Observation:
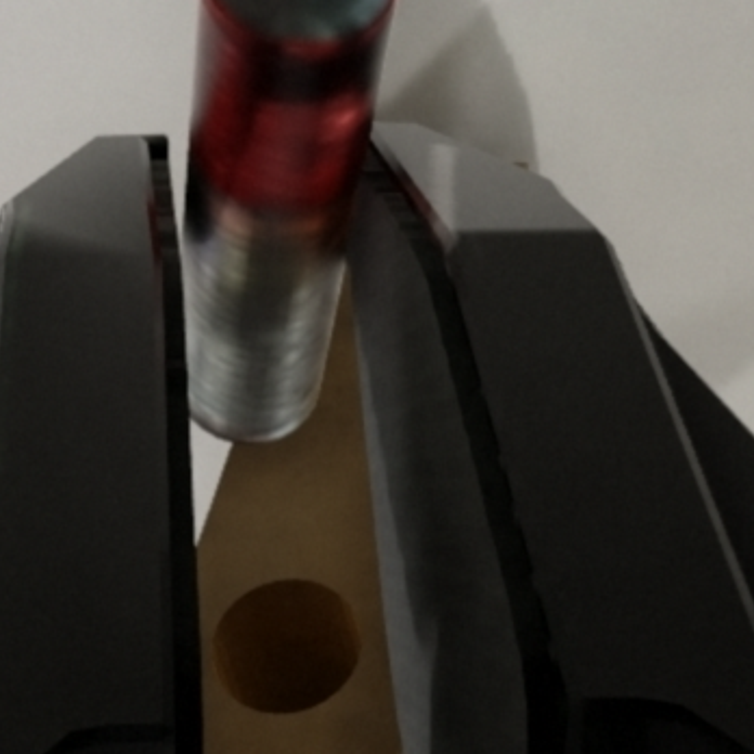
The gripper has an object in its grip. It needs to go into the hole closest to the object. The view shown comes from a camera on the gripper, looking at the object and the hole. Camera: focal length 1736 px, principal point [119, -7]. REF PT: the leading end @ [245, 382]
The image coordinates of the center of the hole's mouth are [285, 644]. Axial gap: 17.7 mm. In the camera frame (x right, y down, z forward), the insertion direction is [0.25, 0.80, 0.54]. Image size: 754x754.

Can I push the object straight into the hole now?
No. Swing the object's tail end 11.5 degrees left and 17.5 degrees to the far side, pivoting on its leading end. Move the object 2.8 mm left and 8.2 mm to the near side. Then guide it straight in.
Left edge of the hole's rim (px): [212, 667]
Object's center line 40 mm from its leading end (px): [294, 10]
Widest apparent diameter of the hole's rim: 152 px
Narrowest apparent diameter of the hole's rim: 131 px
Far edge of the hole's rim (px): [267, 583]
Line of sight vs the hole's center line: 36.0 degrees
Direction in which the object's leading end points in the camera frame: [-0.01, 0.66, 0.75]
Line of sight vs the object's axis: 28.8 degrees
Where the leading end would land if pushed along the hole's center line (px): [293, 542]
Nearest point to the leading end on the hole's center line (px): [233, 483]
